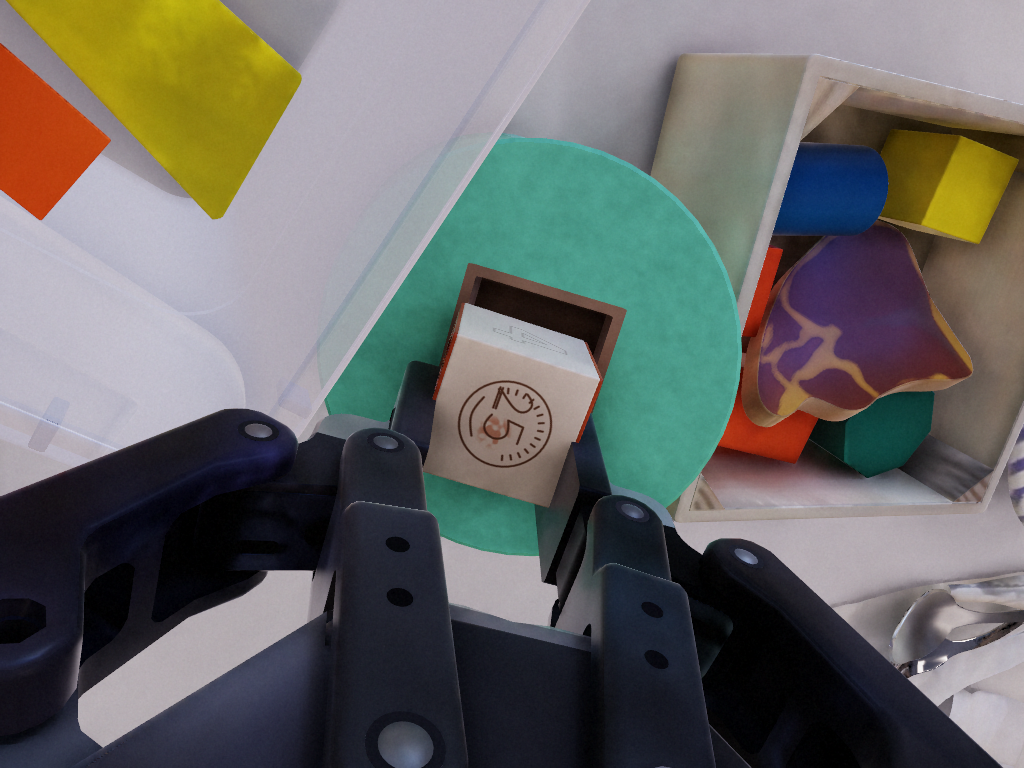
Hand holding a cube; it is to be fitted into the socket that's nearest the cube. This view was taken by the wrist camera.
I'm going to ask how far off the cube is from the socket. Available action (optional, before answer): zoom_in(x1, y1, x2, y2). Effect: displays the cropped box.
zoom_in(270, 160, 630, 520)
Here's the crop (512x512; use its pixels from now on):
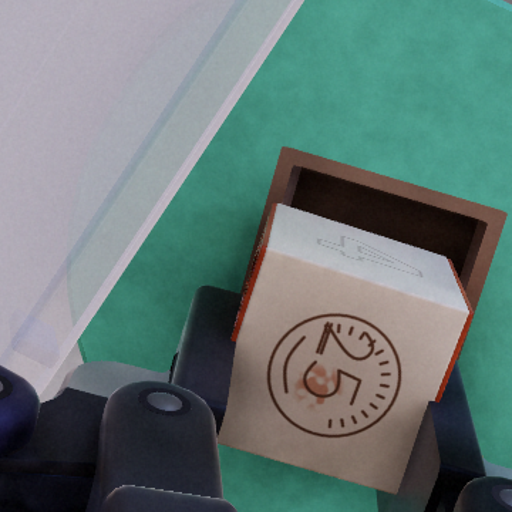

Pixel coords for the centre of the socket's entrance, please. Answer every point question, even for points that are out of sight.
[362, 285]

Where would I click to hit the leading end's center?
[333, 312]

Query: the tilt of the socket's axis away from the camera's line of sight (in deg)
12

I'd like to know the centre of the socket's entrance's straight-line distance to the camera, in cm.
17.5 cm

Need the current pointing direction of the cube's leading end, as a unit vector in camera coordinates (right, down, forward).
[-0.03, -0.30, 0.95]

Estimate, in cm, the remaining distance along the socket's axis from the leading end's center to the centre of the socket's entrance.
Hard to tell from nearly end-on: probably 0.00 to 1.50 cm. A side view would settle it.

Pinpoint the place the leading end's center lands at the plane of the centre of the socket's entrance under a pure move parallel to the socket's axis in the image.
[334, 308]

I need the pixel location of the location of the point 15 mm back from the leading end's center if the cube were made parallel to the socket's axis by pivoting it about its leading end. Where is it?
[325, 334]

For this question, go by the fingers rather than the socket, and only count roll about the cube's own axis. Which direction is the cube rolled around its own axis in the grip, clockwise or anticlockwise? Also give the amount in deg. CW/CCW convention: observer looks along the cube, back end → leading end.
1 degree clockwise

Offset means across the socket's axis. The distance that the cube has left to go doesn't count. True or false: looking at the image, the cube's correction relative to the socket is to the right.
True

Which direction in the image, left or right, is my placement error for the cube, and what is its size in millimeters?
Left, 4.4 mm

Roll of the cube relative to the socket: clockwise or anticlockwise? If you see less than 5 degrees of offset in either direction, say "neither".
neither

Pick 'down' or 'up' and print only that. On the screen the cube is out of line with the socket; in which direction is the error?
down

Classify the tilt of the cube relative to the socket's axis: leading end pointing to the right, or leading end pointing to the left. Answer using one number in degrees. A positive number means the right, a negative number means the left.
-6

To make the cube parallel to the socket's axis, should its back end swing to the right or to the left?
Left

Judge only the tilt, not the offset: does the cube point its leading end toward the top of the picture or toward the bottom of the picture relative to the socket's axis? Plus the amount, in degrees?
5 degrees up

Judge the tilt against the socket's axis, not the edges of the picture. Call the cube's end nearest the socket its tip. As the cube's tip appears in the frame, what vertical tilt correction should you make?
Tip tilted down
